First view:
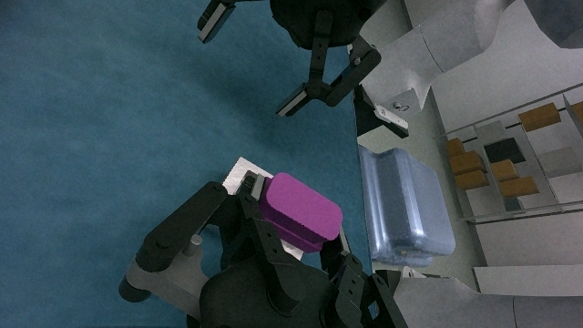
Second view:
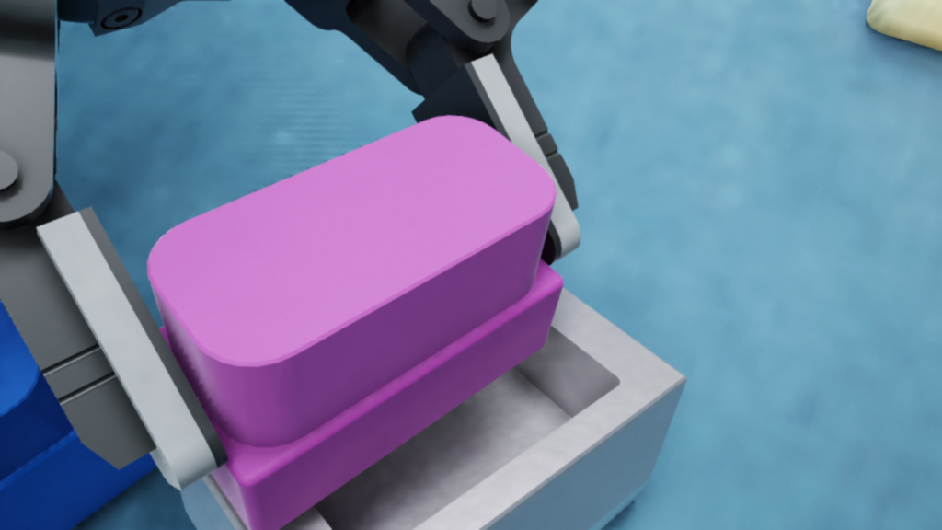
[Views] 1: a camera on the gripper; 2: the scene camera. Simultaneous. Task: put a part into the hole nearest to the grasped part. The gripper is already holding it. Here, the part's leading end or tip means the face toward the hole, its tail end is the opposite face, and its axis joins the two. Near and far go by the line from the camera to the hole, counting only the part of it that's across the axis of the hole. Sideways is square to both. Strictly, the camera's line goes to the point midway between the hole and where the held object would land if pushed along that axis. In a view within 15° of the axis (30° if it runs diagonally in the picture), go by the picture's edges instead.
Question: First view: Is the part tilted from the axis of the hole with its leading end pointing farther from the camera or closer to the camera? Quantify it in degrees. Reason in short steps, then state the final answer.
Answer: Leading end at (283,218)
30 mm back along its center line: (300,209)
If it were straight, that would be at (295,212)
The difference has a component of 6.2 px farther from the camera
At about 1.31 px/mm, that's 6.2 / 1.31 = 4.7 mm
Its tail end leans asin(4.7 / 30) = 9° that way, so its leading end points closer to the camera
=> 9° closer
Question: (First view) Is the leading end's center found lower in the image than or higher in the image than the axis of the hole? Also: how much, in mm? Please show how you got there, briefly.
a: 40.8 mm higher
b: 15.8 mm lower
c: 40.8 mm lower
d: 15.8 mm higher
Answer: Leading end at (283,218), hole at (271,203)
Gap along the axis ≈ 10.1 mm
Pushed straight in, it lands at (279,220)
Its miss has a component of 18.6 px down in the image
Scale that way ≈ 1.18 px/mm
Offset = 18.6 / 1.18 = 15.8 mm
=> b
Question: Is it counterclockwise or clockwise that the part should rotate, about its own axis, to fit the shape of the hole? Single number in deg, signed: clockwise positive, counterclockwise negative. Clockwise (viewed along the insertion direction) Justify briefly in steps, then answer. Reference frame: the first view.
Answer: Across its leading end, its midline runs from (249,199) to (314,236)
Matched to the hole, that would run from (250,198) to (314,237)
So it's rolled about 1° counterclockwise
=> +1
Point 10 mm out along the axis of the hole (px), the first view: (274,201)
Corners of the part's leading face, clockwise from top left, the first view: (258,183), (319,220), (308,254), (240,216)
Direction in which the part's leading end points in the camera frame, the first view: [-0.45, 0.41, 0.80]
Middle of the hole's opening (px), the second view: (451,406)
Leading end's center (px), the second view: (368,371)
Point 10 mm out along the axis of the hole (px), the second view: (454,370)
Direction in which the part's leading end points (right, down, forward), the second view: [-0.11, 0.67, 0.73]
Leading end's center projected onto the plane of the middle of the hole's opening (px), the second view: (369,407)
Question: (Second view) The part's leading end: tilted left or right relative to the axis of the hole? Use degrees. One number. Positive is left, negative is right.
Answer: +2
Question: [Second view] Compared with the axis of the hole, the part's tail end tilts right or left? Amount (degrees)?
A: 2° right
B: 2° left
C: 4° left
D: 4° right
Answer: A
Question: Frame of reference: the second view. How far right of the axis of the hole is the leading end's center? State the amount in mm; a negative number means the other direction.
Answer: -15.8
